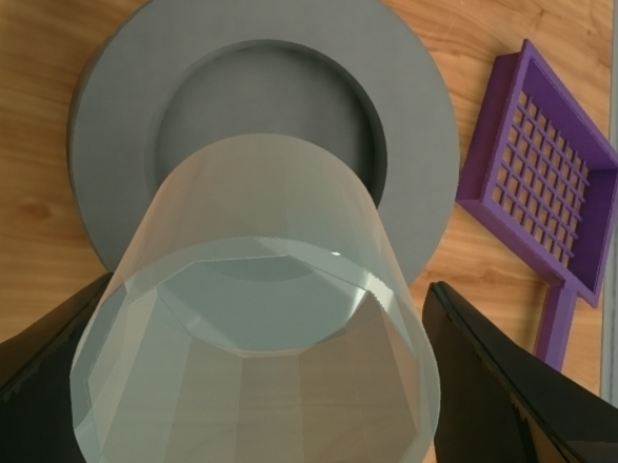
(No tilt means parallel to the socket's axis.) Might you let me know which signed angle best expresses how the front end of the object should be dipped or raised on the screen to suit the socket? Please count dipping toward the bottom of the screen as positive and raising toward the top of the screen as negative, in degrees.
+11°
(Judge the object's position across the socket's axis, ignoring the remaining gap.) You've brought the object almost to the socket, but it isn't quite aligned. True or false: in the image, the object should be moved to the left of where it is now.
False
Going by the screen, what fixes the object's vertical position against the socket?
Bring it higher
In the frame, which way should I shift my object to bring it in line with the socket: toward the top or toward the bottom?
top
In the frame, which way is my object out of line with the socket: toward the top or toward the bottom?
bottom
